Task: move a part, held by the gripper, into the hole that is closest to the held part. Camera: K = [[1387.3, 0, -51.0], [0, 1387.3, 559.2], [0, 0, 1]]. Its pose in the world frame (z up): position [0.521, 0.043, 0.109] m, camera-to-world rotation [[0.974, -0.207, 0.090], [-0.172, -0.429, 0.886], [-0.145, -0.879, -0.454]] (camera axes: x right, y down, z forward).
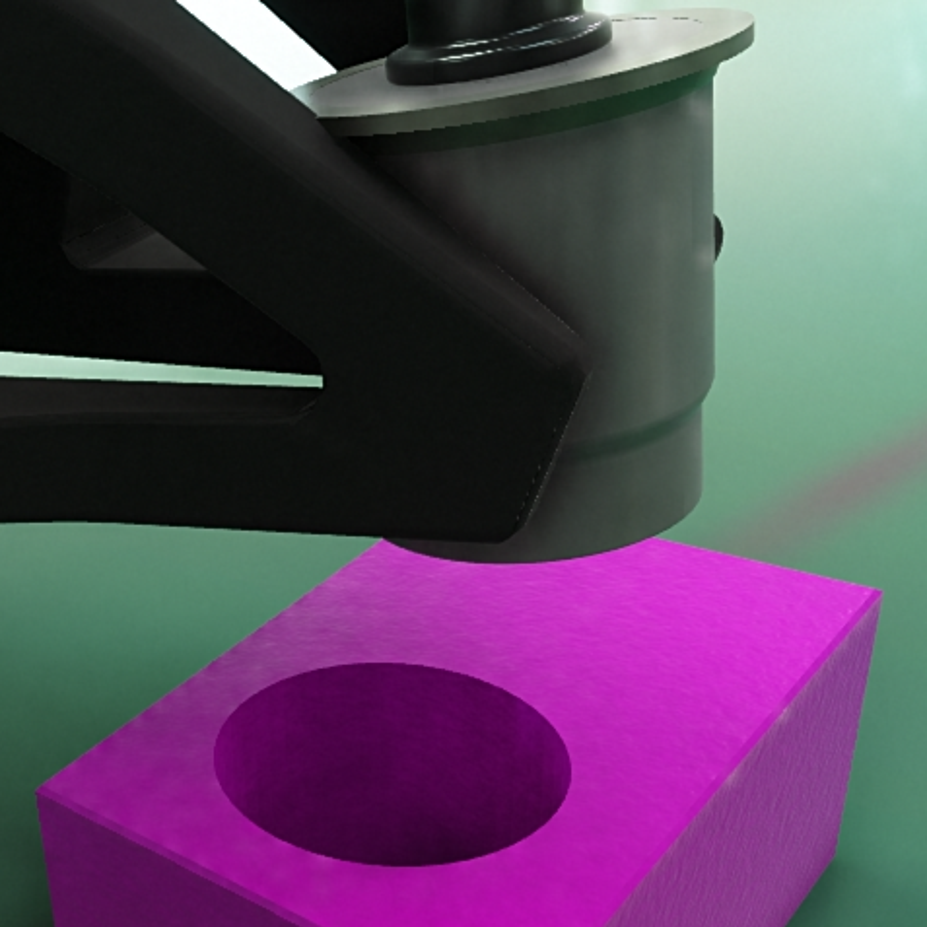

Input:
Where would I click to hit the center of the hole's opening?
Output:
(385, 754)
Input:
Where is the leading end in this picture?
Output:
(524, 495)
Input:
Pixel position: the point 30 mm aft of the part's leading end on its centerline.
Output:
(498, 99)
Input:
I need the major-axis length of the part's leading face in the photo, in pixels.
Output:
342 px
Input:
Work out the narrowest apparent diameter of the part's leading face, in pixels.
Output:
128 px
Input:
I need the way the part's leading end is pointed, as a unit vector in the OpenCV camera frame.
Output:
[0.22, 0.90, 0.39]
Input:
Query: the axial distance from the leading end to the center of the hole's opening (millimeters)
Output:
24.7 mm
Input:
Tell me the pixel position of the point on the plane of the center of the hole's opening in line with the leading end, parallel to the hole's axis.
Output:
(511, 755)
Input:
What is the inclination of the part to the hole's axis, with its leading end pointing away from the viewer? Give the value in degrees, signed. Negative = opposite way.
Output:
-2
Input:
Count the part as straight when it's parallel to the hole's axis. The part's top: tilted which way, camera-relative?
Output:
Away from the camera.
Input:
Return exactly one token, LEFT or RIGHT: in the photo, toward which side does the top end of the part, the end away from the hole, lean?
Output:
LEFT
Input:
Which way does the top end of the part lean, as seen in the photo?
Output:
Left
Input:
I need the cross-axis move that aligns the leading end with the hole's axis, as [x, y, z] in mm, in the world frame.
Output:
[-9.5, 3.9, 0.0]
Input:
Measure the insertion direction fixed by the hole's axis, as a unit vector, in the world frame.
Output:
[0.00, 0.00, -1.00]
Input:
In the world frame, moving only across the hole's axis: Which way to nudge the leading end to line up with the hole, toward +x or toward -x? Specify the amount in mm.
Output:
-x, 9.5 mm
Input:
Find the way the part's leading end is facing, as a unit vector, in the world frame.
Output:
[0.06, -0.08, -0.99]
